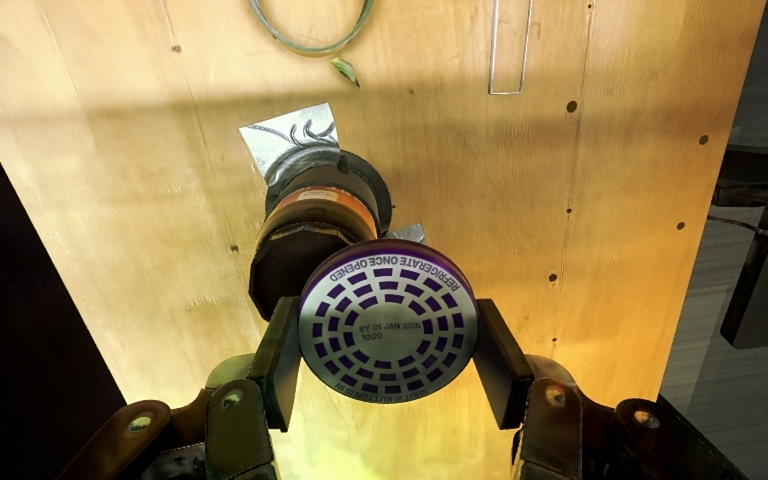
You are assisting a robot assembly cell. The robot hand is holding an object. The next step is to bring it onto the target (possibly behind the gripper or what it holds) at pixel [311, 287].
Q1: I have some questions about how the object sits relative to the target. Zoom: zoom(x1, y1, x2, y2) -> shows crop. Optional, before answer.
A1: zoom(220, 40, 660, 480)
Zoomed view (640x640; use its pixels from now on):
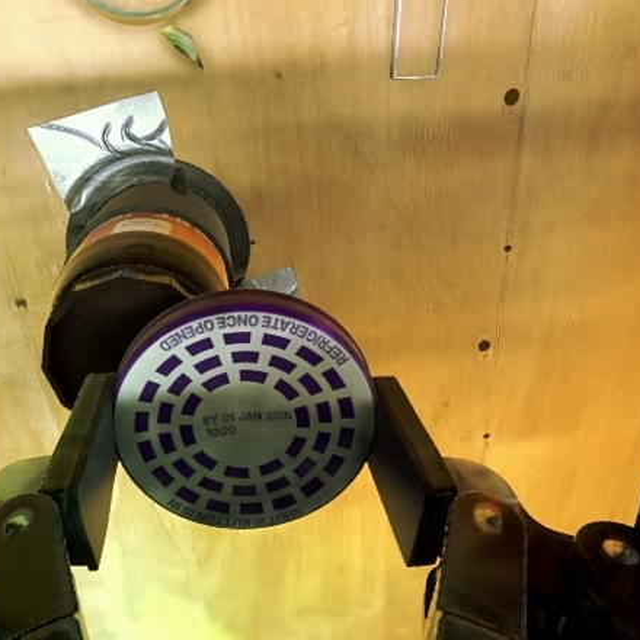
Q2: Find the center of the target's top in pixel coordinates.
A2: x=133, y=360
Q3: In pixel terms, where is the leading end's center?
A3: x=243, y=407
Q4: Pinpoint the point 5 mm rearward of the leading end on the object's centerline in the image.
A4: x=244, y=419
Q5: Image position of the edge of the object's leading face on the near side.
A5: x=253, y=287
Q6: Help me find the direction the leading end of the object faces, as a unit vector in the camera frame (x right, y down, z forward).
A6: [-0.02, -0.37, 0.93]
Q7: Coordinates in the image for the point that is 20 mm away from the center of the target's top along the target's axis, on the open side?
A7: x=126, y=394
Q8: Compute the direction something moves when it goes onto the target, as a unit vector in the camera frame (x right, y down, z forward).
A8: [-0.09, -0.36, 0.93]
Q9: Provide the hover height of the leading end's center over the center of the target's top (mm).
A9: 39.9
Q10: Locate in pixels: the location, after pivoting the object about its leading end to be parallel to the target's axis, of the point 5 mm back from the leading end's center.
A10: x=245, y=419
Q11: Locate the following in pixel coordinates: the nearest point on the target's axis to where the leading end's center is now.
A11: x=116, y=437
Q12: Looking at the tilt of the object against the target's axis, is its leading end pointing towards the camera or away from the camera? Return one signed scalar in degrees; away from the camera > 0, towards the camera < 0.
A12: -1
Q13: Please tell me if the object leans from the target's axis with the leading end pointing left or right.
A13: right
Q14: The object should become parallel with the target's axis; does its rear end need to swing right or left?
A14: right
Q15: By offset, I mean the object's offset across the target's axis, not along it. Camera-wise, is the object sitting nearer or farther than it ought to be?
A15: nearer
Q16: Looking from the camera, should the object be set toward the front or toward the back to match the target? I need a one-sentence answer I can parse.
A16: It should be set toward the back.
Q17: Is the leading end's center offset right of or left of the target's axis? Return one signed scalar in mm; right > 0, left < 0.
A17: 32.2
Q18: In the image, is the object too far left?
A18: No
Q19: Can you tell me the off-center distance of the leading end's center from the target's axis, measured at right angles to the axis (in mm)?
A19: 33.5
